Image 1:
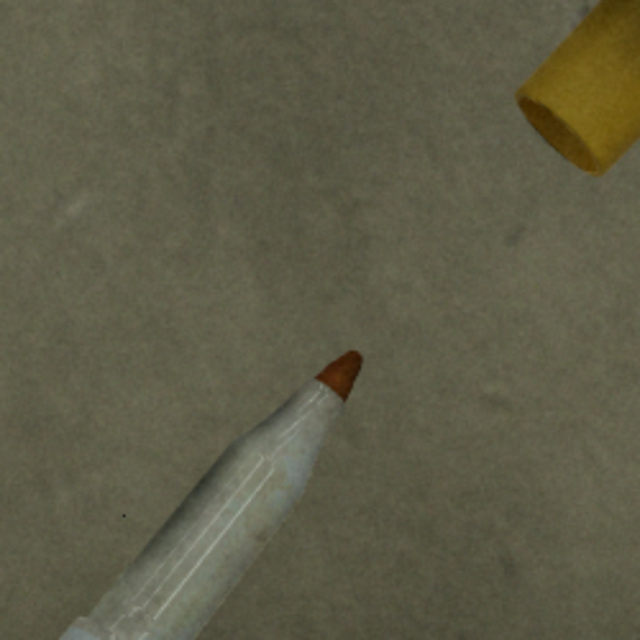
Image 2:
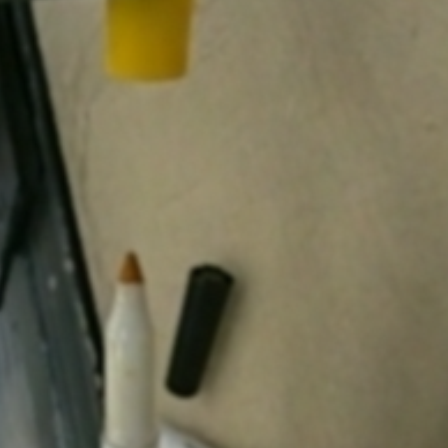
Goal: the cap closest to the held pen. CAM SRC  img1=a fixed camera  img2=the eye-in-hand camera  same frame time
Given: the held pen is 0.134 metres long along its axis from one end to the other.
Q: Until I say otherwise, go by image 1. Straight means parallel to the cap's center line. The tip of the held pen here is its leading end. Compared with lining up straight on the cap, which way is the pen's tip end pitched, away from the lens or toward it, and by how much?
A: Away from the lens, 3°

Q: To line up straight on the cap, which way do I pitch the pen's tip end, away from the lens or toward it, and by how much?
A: Toward the lens, 3°

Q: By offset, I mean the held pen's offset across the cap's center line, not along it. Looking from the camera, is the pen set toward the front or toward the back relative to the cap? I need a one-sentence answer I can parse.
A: It is set toward the front.

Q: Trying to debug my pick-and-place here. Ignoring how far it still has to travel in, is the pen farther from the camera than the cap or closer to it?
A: Closer

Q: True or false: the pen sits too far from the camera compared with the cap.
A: False

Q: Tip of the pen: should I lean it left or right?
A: Right.

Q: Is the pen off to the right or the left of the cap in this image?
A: The right
